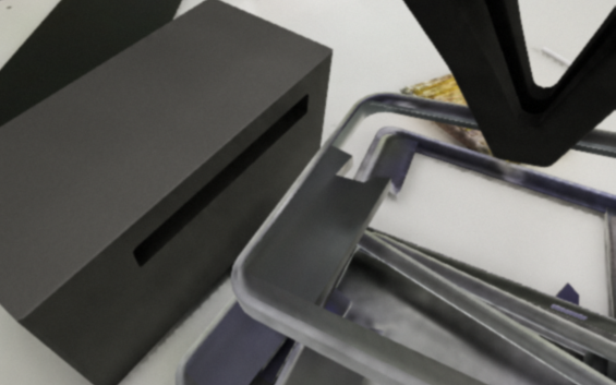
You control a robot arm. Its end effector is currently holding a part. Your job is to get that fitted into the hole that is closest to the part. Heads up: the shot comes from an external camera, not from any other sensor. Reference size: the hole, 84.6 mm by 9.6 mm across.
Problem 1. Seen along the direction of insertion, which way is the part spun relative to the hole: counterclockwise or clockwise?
It's spun counterclockwise.

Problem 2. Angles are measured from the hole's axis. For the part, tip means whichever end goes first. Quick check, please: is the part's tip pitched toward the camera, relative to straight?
No

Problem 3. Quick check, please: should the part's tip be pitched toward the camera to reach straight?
Yes

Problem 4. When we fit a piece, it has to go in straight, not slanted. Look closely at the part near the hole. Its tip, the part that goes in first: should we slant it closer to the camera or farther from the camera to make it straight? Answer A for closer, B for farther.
A

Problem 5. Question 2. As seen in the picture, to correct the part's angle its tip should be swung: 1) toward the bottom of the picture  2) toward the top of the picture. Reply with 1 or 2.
2

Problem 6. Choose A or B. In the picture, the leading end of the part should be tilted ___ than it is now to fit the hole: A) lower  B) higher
B

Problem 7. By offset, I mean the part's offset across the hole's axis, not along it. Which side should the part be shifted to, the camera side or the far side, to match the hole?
The far side, 9 mm.

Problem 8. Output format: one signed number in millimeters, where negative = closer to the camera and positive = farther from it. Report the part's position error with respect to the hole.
-9

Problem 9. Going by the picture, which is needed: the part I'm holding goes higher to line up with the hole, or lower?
lower

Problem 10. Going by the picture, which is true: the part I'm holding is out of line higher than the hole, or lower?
higher

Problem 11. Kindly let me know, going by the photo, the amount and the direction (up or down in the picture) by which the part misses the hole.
Up, 8 mm
